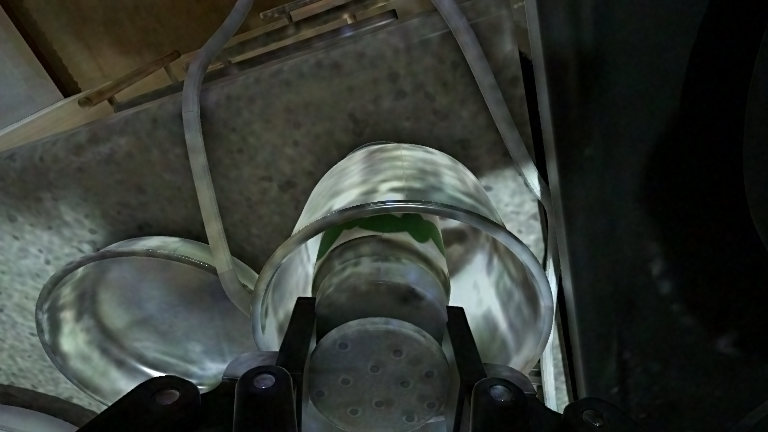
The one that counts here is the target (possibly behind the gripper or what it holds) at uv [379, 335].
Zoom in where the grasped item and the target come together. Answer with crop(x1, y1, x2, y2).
crop(260, 182, 510, 432)
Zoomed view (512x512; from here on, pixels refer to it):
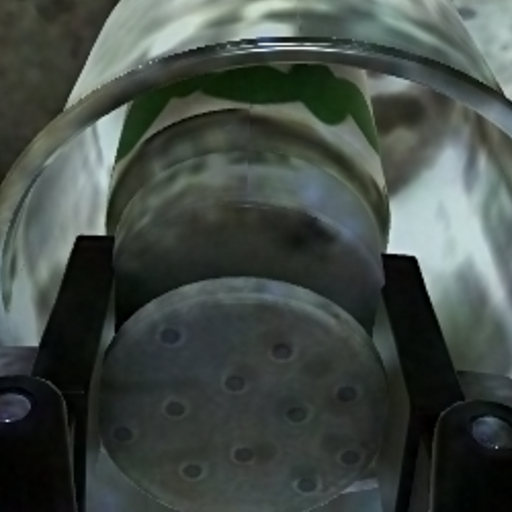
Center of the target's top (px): x=245, y=313
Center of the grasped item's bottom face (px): x=242, y=391
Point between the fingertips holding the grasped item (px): x=242, y=296
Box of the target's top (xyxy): [103, 203, 387, 408]
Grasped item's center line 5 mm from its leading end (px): x=241, y=419
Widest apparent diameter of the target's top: 284 px
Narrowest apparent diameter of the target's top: 204 px
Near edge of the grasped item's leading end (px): x=245, y=272
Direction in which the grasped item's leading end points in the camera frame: [0.00, -0.40, 0.91]
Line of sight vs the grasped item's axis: 42.8 deg
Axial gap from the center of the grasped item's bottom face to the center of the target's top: 11.4 mm
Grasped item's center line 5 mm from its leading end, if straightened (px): x=241, y=422
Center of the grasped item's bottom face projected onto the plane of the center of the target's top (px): x=243, y=328

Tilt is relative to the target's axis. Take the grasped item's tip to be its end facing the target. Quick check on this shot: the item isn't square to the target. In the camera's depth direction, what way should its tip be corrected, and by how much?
Toward the camera, 7.3°

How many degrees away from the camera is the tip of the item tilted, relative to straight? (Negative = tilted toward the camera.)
7.3°

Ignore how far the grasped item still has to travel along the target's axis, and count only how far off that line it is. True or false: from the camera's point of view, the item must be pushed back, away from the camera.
False

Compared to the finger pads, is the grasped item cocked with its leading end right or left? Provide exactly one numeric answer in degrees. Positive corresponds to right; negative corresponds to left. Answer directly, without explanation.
0.7
